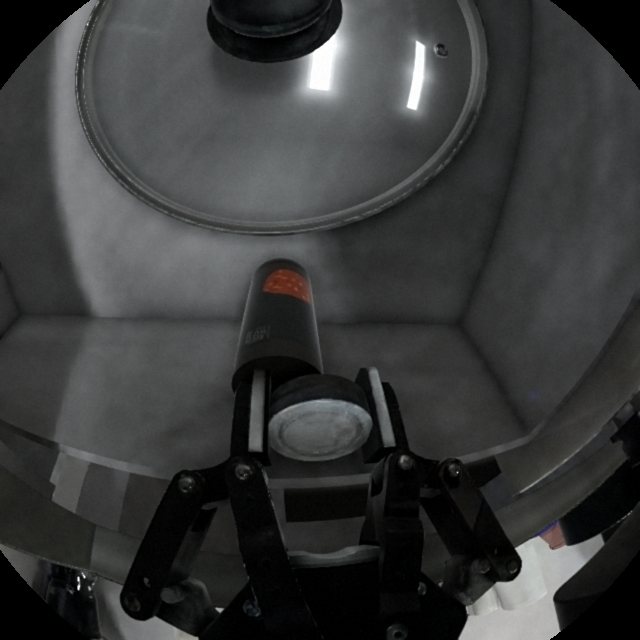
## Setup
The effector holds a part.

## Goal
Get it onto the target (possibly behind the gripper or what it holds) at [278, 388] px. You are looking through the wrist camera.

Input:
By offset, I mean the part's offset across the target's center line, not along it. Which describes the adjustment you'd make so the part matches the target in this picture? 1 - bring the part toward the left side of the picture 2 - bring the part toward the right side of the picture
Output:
1

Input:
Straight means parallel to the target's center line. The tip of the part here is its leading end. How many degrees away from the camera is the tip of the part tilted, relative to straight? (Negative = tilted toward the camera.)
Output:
5°

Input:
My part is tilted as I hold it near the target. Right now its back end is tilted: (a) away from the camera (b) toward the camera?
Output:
b

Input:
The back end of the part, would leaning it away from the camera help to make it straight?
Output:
Yes
